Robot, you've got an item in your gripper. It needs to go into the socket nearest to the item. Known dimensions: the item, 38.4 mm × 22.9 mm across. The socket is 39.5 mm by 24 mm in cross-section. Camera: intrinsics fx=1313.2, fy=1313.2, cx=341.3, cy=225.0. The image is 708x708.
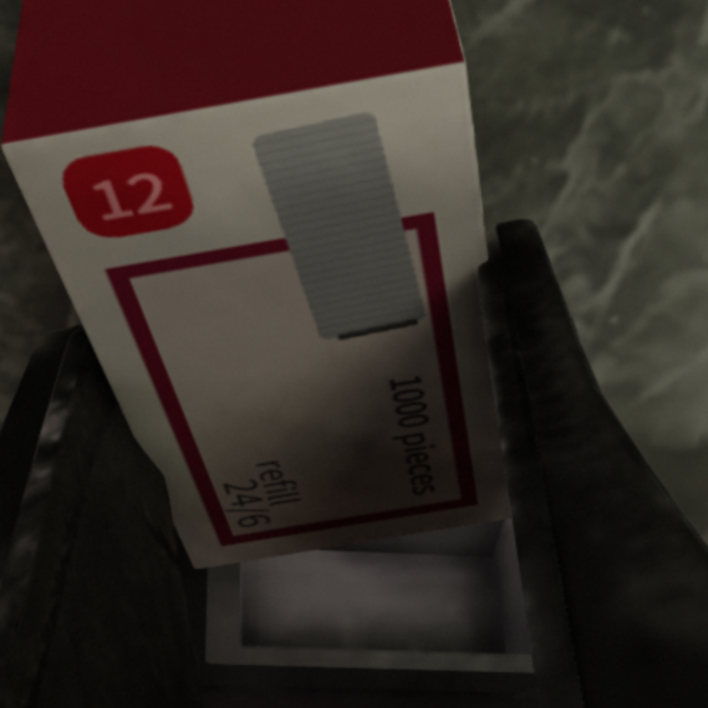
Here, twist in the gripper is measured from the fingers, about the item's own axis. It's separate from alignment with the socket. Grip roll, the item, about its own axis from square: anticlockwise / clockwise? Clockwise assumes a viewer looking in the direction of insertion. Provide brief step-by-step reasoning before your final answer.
Across its leading end, its midline runs from (193, 489) to (501, 438)
Square in the fingers, that would run from (193, 478) to (502, 449)
So it's rolled about 5° anticlockwise
So: anticlockwise
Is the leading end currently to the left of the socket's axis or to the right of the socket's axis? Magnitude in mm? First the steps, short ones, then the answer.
Leading end at (346, 464), socket at (383, 570)
Gap along the axis ≈ 25.0 mm
Pushed straight in, it lands at (319, 579)
Its miss has a component of 60.5 px to the left
Scale that way ≈ 7.36 px/mm
Offset = 60.5 / 7.36 = 8.2 mm
So: left, 8.2 mm
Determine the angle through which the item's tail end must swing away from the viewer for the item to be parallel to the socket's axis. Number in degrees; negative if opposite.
8
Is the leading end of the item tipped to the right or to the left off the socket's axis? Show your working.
Leading end at (346, 464)
50 mm back along its center line: (266, 169)
If it were straight, that would be at (421, 145)
The difference has a component of 140.1 px to the left
At about 10.27 px/mm, that's 140.1 / 10.27 = 13.6 mm
Its tail end leans asin(13.6 / 50) = 16° that way, so its leading end points to the right
So: right
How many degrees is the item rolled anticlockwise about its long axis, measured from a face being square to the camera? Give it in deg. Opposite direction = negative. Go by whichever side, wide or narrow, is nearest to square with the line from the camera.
-7
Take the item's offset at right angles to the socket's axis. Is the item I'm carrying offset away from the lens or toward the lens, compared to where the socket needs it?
It's offset toward the lens.
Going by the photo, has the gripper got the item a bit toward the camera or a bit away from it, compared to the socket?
A bit toward the camera, 4.1 mm.
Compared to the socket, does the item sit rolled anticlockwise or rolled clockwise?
anticlockwise
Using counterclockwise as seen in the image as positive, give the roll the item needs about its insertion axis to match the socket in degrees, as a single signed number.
-2
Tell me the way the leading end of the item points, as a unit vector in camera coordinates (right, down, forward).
[0.15, 0.69, 0.70]
